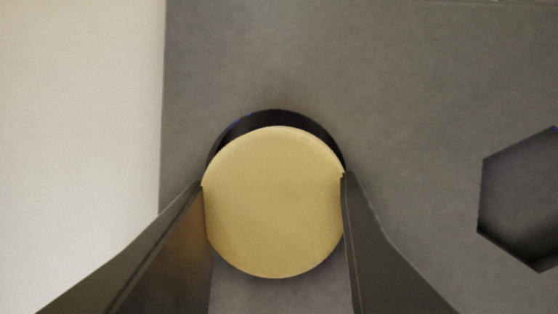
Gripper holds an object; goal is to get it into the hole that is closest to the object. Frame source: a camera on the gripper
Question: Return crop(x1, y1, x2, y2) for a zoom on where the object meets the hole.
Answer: crop(110, 34, 390, 314)
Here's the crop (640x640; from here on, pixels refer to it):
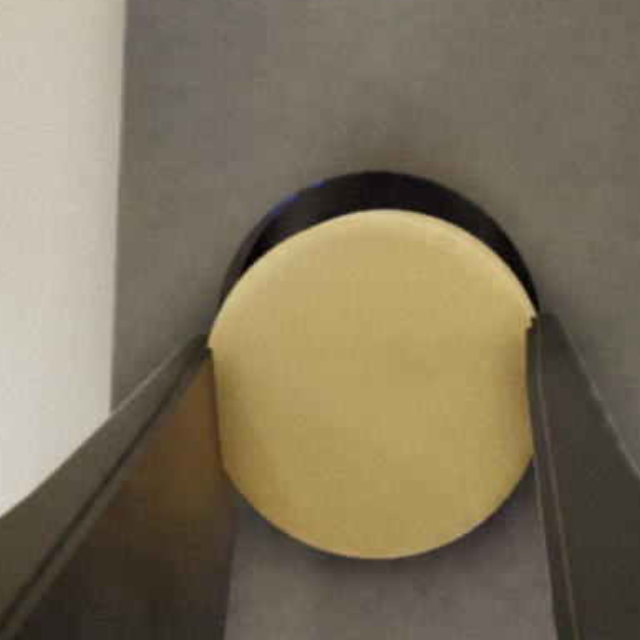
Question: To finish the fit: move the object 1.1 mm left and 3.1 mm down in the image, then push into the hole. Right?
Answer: Not yet. That move goes the wrong way. Move the object 1.1 mm left and 3.1 mm up in the image. Then slide it straight in.
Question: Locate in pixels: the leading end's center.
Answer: (386, 368)
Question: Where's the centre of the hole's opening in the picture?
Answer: (376, 336)
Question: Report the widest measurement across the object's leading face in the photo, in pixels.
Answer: 317
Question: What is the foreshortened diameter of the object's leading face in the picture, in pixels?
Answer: 310
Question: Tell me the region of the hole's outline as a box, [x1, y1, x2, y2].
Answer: [215, 171, 542, 498]
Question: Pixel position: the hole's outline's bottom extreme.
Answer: (376, 499)
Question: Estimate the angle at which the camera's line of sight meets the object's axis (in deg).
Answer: 11
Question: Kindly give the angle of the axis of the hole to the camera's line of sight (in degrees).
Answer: 10
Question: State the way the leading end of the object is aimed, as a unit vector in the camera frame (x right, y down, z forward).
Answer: [0.11, -0.09, 0.99]
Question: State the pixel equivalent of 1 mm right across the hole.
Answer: 9.8
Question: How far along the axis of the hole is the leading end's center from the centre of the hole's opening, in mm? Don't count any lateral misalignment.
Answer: Can't tell exactly when looking along the axis: probably 0 to 13 mm. A look from the side would settle it.
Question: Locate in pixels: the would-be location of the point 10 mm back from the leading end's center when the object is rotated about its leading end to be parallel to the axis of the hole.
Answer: (375, 384)
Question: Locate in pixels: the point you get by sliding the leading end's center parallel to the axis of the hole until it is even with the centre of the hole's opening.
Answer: (387, 367)
